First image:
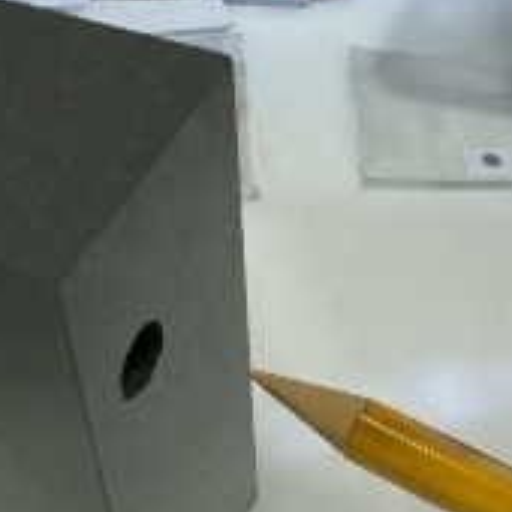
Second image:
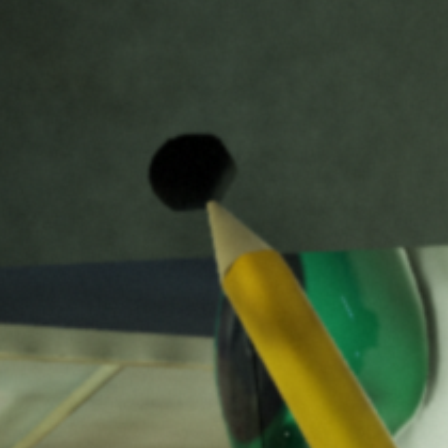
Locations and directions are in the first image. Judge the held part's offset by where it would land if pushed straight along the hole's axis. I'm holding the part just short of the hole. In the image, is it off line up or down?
up

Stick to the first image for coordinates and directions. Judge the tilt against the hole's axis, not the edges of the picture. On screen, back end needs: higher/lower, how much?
Higher, 5.8°

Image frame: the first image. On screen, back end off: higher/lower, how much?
Lower, 5.8°
